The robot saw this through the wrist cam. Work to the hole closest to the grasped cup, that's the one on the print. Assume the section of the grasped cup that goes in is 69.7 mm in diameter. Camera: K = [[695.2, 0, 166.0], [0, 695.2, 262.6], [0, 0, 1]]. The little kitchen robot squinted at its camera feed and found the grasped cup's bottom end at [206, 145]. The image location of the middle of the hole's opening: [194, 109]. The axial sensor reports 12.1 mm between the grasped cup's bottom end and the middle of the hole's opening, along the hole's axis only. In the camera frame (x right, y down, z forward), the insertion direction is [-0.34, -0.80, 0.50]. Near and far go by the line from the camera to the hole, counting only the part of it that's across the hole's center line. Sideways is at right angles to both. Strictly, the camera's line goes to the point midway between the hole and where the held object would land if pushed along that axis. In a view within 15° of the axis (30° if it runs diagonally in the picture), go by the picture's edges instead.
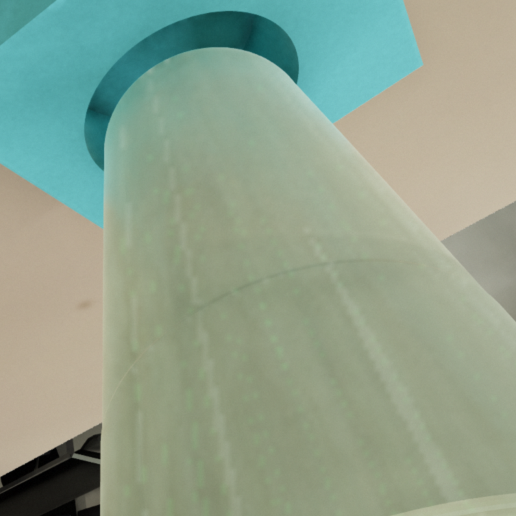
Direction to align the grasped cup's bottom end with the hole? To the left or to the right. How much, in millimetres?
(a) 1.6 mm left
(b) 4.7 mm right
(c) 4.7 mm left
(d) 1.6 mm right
d
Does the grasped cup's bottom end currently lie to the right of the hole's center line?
no
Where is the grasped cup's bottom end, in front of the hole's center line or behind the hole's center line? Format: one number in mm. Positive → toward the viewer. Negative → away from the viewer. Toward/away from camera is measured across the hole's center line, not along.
-3.7
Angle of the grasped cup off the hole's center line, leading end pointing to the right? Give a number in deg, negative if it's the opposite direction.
+3
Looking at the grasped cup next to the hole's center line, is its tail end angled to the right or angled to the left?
left
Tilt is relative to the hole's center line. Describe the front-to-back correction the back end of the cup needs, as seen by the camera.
Leaning away from the camera
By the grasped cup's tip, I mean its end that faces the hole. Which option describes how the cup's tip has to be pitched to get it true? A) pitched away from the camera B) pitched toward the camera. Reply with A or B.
B
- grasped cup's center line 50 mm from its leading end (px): [241, 238]
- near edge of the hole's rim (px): [154, 32]
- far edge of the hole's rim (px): [223, 167]
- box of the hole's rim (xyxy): [85, 11, 297, 186]
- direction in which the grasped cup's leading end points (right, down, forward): [-0.14, -0.62, 0.77]
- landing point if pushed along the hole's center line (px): [193, 118]
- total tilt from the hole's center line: 22°
